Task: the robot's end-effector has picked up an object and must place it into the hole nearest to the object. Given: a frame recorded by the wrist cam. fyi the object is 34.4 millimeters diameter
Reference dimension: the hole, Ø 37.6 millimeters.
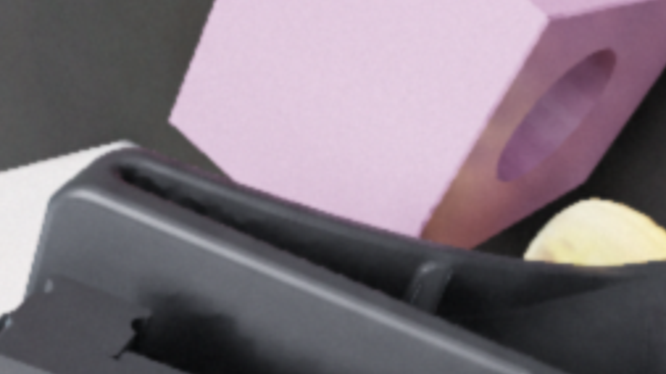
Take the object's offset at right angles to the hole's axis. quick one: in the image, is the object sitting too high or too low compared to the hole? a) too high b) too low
b
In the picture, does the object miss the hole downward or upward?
It misses downward in the picture.
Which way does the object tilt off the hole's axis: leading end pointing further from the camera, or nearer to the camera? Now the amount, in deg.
1° further
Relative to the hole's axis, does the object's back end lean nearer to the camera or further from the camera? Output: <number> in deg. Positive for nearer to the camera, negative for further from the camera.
1
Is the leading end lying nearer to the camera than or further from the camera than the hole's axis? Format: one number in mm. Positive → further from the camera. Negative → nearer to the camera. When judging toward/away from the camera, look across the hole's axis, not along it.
5.4
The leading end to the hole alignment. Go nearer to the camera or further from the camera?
nearer
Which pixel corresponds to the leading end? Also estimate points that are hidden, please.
(542, 232)
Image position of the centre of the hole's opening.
(558, 116)
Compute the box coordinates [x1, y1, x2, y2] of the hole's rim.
[496, 48, 616, 181]
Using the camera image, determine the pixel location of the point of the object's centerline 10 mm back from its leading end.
(577, 261)
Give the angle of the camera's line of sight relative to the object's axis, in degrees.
78
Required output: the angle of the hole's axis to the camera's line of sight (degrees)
75
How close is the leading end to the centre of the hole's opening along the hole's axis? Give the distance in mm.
13.3 mm
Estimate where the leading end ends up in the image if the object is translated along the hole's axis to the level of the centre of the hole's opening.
(497, 192)
